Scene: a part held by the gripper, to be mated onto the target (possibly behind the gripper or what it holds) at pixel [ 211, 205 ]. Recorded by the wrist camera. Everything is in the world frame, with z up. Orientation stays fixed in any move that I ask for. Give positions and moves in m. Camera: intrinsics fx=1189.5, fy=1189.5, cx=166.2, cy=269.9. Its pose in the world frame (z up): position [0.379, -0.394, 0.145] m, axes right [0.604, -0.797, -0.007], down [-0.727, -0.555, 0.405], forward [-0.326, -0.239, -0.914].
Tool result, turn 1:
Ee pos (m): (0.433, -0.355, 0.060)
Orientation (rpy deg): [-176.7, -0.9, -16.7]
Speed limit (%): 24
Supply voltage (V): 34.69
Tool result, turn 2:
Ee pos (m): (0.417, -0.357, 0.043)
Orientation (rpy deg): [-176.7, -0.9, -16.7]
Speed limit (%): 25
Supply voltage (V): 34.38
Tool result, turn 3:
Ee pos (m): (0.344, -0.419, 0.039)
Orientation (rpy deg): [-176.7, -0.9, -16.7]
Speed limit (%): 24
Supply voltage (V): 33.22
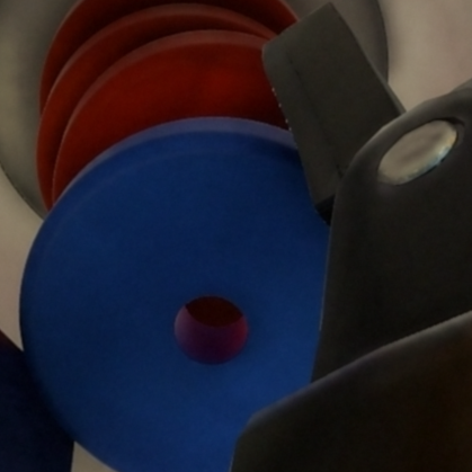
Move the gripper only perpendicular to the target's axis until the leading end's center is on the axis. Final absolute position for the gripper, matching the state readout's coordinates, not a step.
(0.346, -0.418, 0.039)
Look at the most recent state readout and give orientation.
[-176.7, -0.9, -16.7]
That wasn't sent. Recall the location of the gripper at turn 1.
(0.433, -0.355, 0.060)
